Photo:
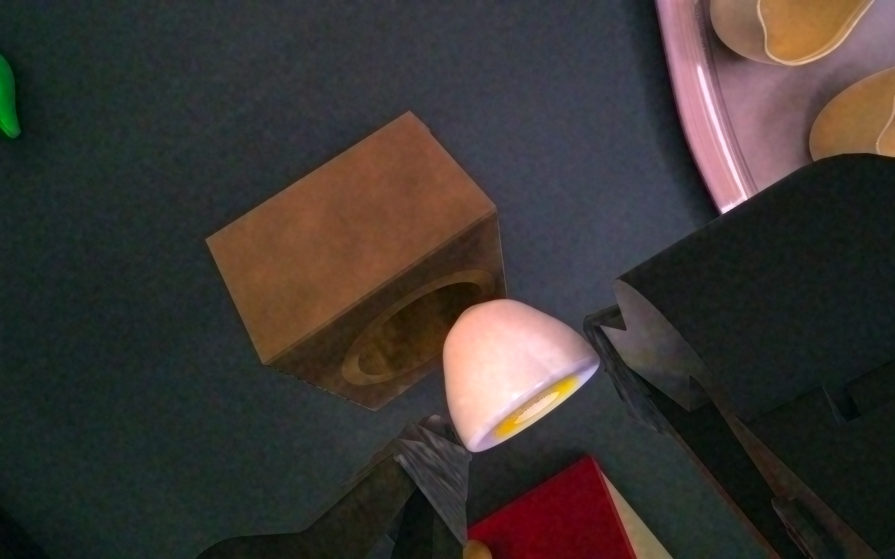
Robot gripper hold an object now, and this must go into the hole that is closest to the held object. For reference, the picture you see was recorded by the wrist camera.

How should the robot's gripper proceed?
Swing the object's tail end 2 deg away from the camera, pivoting on its leading end. Move the object 0.0135 m left. Then slide it straight in.
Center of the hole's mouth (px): (423, 331)
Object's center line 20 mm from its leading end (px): (509, 369)
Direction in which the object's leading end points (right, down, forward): [-0.51, -0.73, 0.46]
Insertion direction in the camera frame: [-0.55, -0.72, 0.42]
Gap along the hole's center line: 0.0030 m
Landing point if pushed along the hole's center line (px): (462, 302)
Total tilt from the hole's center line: 3 deg
